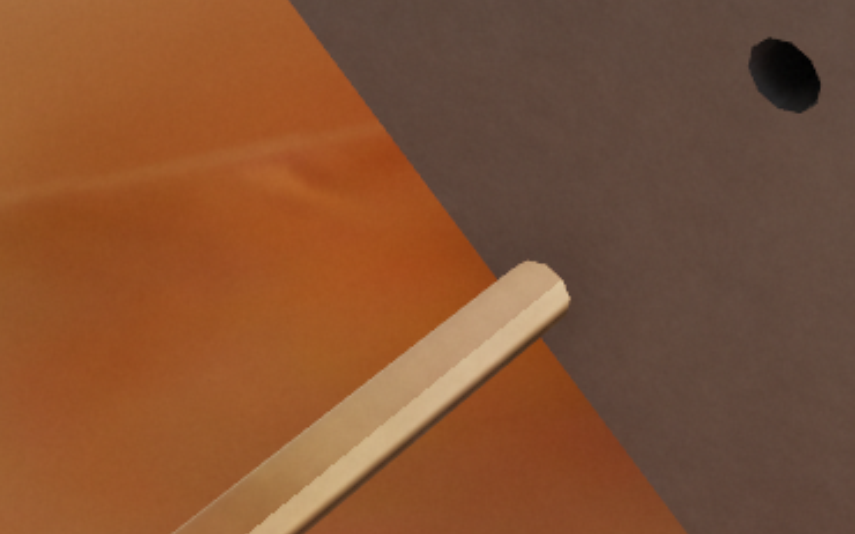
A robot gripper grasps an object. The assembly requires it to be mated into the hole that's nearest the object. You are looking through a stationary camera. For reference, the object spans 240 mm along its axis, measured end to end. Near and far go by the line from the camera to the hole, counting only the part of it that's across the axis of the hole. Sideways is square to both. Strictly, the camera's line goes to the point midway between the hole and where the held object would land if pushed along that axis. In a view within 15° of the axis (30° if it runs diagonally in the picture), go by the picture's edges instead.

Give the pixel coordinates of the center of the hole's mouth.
(784, 75)
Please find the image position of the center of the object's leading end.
(539, 292)
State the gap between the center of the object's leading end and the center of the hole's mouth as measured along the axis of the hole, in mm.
25.0
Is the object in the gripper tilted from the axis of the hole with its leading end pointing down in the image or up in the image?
Down
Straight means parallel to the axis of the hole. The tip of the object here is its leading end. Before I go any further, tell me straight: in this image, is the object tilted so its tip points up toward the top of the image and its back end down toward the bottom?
No
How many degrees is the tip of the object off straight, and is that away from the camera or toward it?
3°, away from the camera
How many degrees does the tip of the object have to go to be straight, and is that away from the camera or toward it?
3°, toward the camera
